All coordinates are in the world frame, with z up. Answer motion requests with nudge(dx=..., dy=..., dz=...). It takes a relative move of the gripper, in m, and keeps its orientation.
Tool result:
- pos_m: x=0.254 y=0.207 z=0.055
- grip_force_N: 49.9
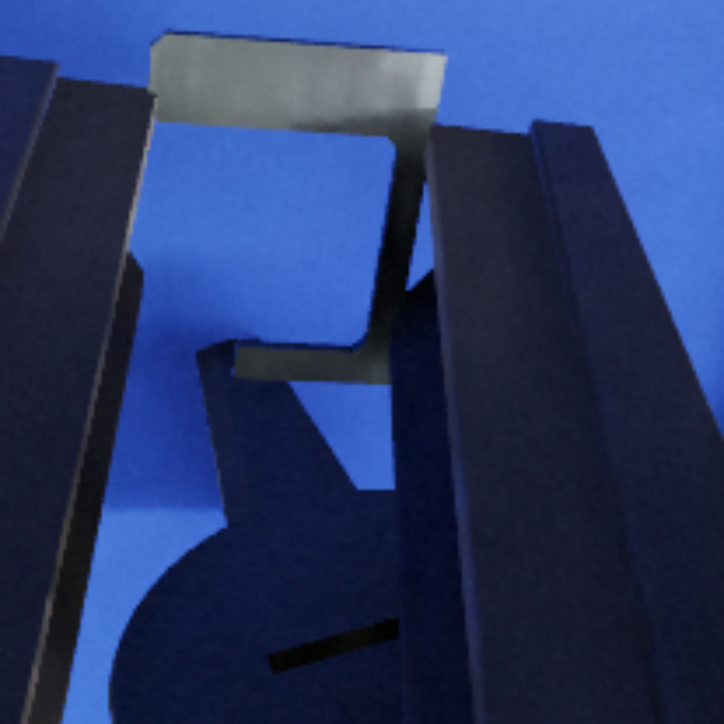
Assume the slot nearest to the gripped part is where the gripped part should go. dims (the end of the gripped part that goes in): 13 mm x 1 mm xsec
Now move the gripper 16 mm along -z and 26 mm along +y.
nudge(dx=0.000, dy=0.026, dz=-0.016)
